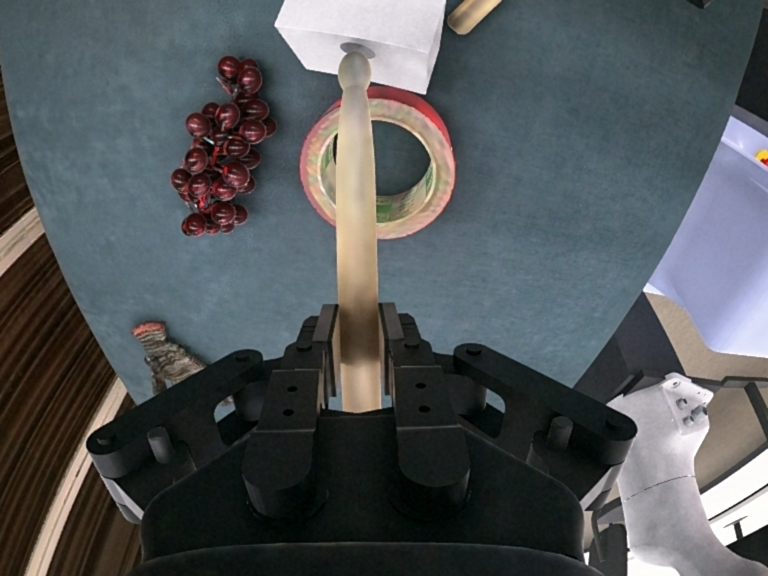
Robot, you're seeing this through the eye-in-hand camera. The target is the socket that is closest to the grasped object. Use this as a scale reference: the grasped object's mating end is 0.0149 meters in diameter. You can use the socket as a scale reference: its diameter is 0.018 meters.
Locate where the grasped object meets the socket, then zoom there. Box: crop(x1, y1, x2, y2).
crop(260, 0, 420, 160)
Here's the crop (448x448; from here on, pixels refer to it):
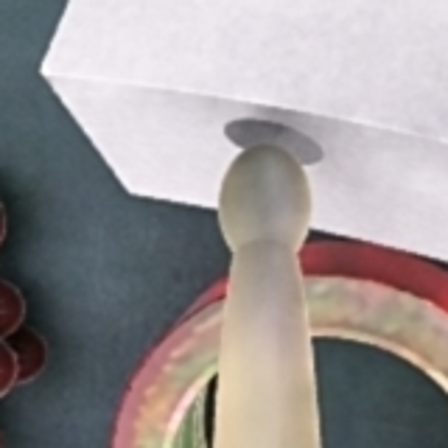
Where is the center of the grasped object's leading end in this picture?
(265, 147)
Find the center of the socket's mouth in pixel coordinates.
(273, 142)
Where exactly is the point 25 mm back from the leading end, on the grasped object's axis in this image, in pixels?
(265, 276)
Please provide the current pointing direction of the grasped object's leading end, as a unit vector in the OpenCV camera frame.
[-0.02, -1.00, -0.03]
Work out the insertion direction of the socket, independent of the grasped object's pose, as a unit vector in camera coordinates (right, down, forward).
[0.28, -0.94, -0.18]
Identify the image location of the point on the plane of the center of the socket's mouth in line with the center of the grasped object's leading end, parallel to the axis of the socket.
(275, 120)
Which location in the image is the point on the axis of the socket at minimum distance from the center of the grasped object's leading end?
(264, 168)
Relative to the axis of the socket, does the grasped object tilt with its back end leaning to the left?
no
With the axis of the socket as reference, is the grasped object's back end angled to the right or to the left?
right
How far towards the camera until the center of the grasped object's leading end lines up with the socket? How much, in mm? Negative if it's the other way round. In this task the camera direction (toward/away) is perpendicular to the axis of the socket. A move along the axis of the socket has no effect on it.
-9.9
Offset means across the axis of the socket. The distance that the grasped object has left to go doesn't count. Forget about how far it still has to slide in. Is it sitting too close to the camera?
Yes
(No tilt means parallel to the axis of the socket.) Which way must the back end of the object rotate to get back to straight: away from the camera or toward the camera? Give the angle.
Away from the camera, 12.6°
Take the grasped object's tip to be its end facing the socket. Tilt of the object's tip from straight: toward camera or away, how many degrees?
Away, 12.6°
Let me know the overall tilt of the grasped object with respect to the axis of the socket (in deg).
19.6
